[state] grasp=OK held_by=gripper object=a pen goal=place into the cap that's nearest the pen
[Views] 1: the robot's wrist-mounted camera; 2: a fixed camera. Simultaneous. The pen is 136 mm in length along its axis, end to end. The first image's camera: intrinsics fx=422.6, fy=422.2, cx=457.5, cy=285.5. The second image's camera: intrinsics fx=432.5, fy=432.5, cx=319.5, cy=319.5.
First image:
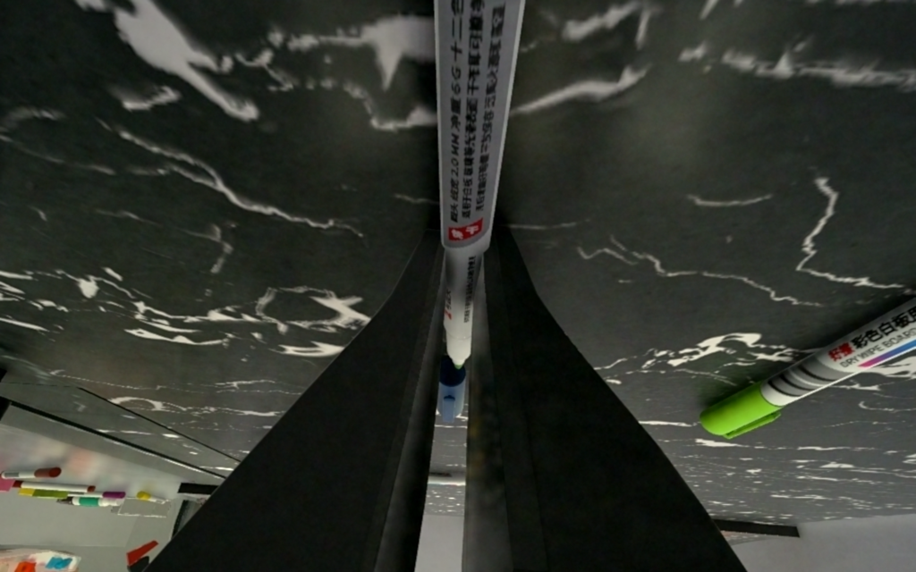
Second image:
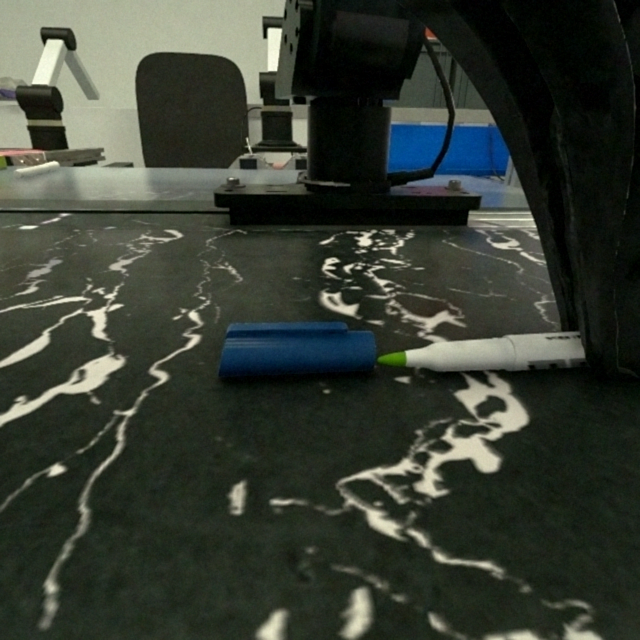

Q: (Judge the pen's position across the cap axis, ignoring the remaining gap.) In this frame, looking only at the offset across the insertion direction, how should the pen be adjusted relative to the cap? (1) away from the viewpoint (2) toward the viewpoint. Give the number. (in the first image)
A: 2

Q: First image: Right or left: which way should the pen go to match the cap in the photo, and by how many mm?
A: Left, 2.4 mm
